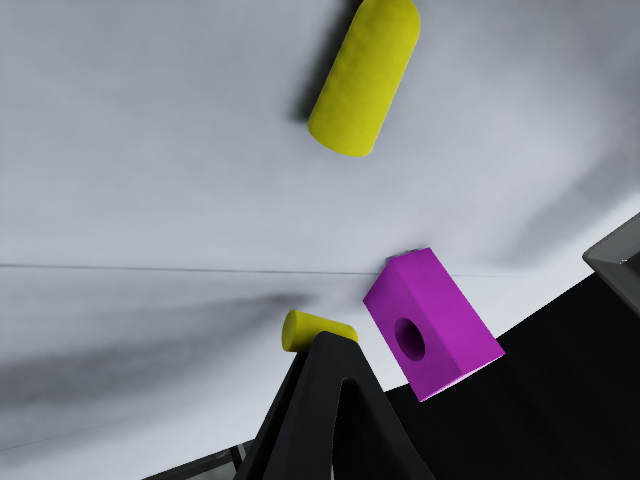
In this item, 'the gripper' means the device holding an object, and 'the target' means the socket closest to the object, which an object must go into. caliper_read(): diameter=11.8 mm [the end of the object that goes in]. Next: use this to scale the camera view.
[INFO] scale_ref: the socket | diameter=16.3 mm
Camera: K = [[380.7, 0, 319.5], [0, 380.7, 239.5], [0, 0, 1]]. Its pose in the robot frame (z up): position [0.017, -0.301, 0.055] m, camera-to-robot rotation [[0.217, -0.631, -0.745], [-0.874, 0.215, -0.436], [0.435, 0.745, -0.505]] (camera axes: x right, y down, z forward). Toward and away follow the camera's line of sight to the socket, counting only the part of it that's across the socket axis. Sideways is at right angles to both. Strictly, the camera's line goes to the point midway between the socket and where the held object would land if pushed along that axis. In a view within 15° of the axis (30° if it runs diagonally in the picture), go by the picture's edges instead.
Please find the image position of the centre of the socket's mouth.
(409, 339)
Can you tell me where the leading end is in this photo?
(356, 342)
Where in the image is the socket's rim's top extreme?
(399, 317)
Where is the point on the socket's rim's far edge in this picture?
(397, 343)
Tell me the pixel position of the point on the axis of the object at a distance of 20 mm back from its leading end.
(301, 332)
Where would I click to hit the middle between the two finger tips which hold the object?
(328, 343)
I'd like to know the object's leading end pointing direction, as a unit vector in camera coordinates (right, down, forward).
[0.90, 0.25, 0.36]
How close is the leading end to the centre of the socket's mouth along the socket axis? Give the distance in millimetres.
21 mm
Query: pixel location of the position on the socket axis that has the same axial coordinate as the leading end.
(360, 360)
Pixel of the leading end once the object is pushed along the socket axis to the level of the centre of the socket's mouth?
(405, 322)
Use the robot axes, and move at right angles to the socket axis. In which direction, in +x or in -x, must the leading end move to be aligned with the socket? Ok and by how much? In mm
-x, 4 mm
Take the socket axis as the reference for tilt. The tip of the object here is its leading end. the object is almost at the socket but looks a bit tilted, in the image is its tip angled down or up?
its tip is angled down.
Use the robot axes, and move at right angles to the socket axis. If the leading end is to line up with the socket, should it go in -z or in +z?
+z
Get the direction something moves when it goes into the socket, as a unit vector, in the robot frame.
[0.00, -1.00, 0.00]
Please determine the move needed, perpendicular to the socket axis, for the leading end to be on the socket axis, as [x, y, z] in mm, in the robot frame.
[-3.6, 0.0, 5.1]
